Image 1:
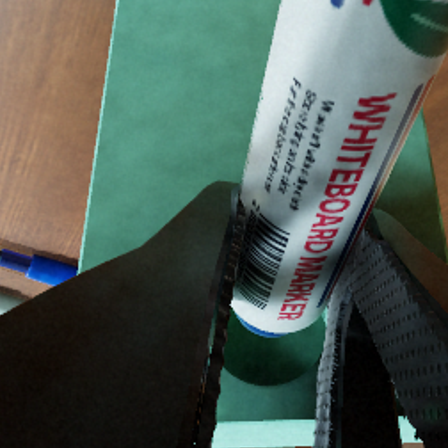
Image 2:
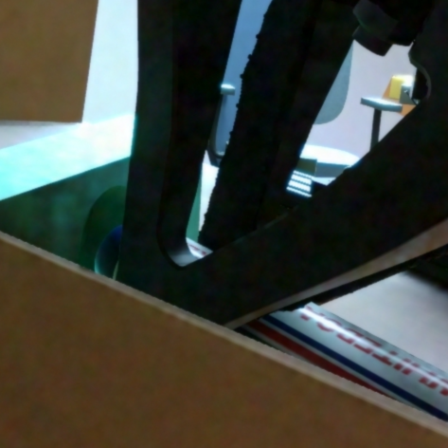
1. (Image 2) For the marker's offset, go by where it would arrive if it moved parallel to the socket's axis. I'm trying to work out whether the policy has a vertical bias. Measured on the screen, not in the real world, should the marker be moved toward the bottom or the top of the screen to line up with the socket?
Top

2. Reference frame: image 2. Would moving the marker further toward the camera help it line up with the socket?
Yes

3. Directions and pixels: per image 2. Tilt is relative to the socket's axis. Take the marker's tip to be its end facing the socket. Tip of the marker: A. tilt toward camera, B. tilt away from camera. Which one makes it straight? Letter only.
A

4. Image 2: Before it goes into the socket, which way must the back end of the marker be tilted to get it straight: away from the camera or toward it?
The back end must be tilted 9° away from the camera.

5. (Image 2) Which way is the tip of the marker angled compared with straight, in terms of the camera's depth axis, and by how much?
Away from the camera, 9°

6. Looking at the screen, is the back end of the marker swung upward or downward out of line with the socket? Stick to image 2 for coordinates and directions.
downward

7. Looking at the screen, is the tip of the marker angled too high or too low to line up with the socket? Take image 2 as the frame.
Too high

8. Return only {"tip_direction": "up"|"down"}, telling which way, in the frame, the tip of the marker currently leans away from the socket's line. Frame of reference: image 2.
{"tip_direction": "up"}
